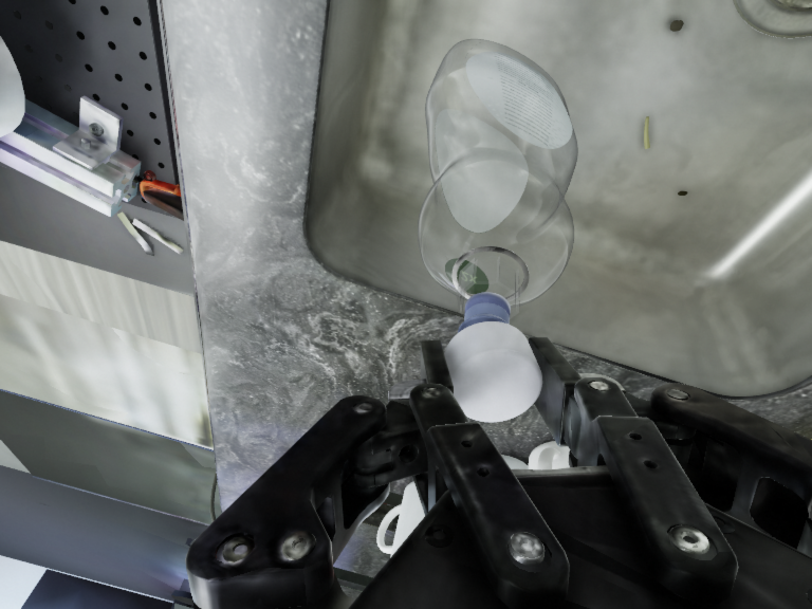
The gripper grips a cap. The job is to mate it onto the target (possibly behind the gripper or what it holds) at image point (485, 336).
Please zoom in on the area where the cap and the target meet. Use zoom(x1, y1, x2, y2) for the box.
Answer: zoom(450, 290, 580, 420)
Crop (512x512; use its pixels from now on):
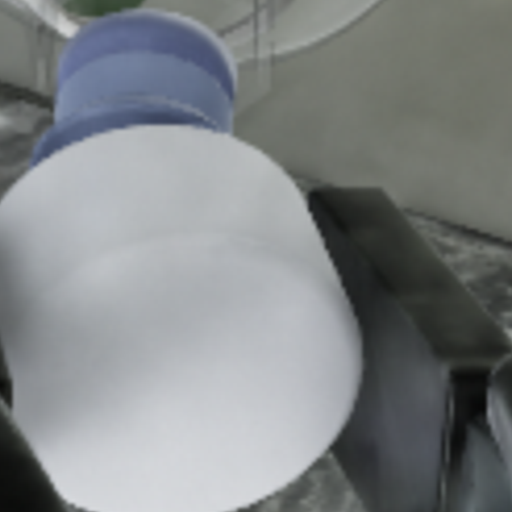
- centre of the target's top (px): (138, 186)
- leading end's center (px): (142, 268)
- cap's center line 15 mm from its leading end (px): (176, 373)
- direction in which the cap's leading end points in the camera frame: [-0.04, -0.50, 0.87]
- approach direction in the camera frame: [0.18, -0.70, 0.70]
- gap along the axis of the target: 6.3 mm
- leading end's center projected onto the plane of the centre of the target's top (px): (146, 217)
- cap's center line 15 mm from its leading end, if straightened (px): (133, 402)
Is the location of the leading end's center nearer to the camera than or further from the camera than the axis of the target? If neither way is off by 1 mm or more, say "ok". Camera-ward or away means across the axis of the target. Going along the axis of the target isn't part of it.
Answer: further
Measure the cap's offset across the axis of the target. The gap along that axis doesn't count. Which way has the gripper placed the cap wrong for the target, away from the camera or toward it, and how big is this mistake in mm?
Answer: Away from the camera, 4.4 mm.
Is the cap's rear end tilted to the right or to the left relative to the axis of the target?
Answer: right
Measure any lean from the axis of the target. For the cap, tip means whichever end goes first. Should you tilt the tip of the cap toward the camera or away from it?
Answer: toward
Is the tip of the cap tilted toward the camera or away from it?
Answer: away
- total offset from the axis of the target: 4.5 mm
